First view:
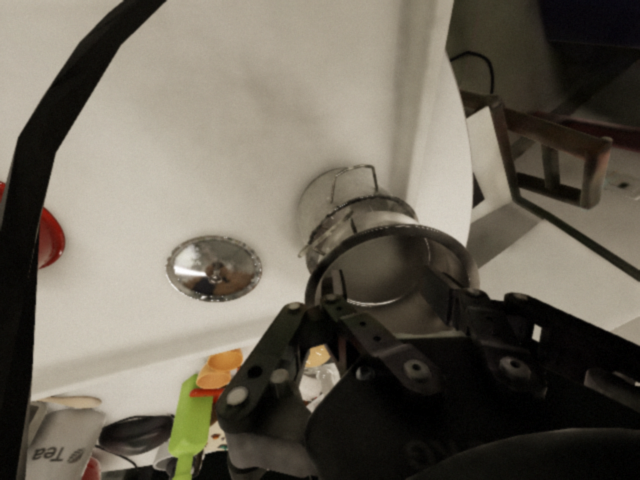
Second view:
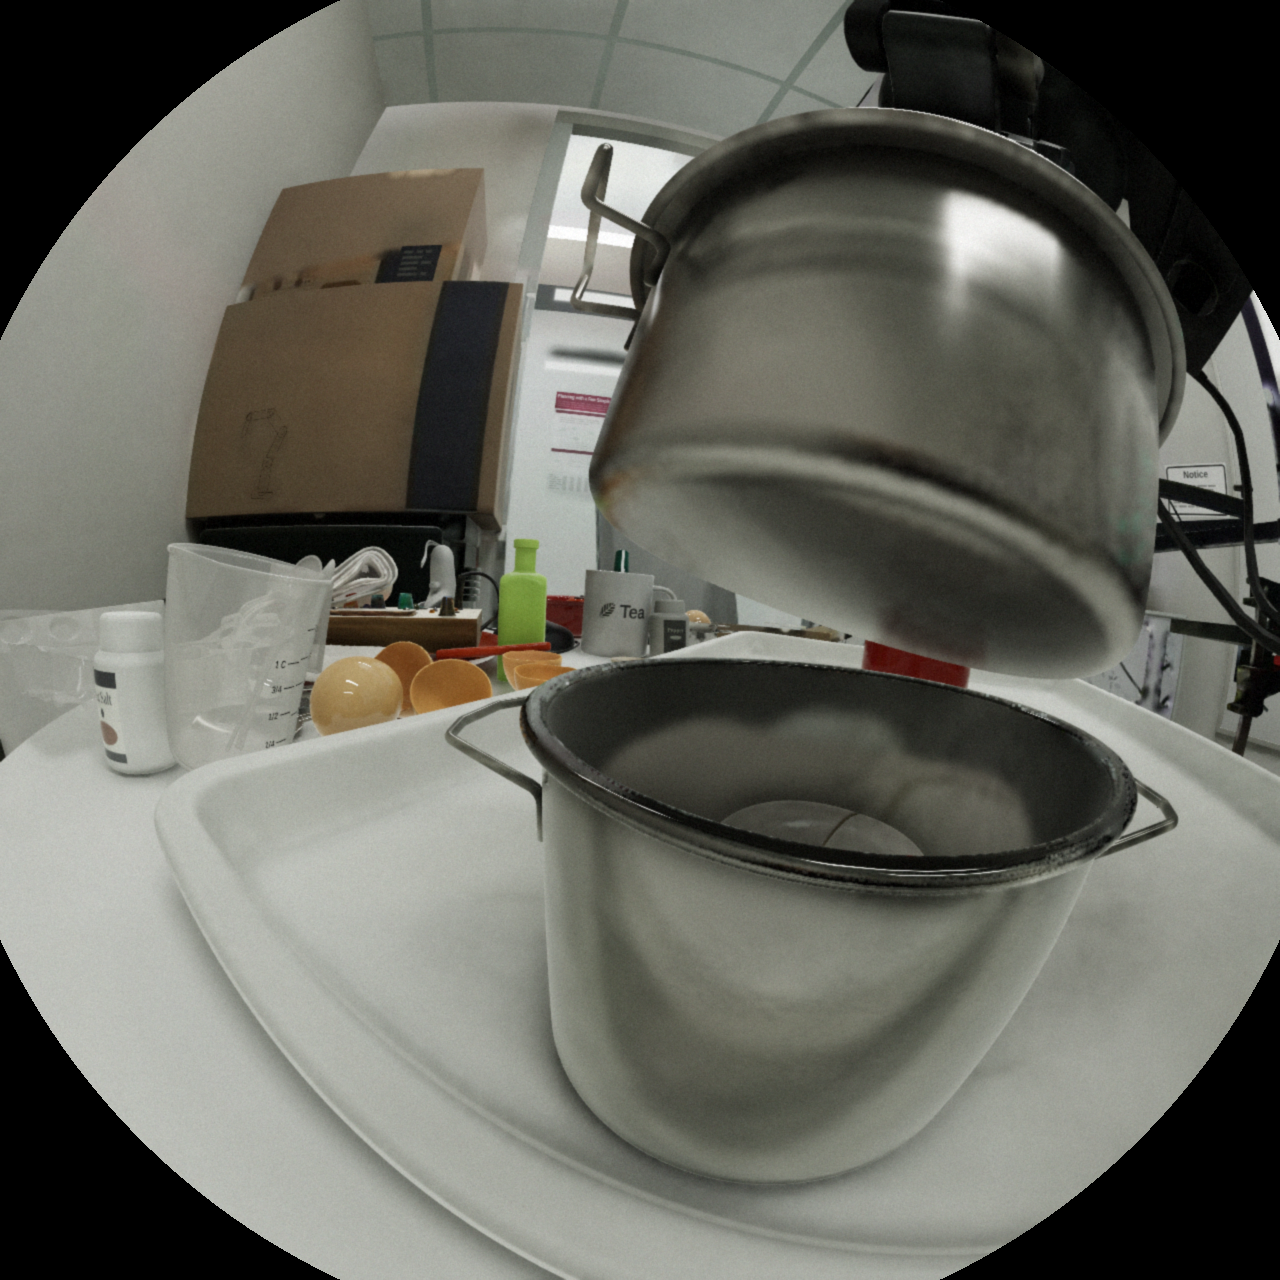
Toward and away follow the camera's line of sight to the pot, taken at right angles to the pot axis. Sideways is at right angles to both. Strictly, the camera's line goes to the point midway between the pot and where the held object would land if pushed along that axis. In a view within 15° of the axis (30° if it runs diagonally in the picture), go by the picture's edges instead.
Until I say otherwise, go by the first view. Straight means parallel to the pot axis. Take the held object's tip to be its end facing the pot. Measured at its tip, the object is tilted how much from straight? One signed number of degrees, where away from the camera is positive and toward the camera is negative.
+15°
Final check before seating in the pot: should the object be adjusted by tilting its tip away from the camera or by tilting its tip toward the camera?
It should be adjusted by tilting its tip 15° toward the camera.
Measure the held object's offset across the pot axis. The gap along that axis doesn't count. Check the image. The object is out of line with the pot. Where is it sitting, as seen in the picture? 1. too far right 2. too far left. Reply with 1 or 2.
1
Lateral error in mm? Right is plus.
1.6 mm
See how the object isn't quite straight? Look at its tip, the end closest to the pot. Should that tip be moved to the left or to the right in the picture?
Left
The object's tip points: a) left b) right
b
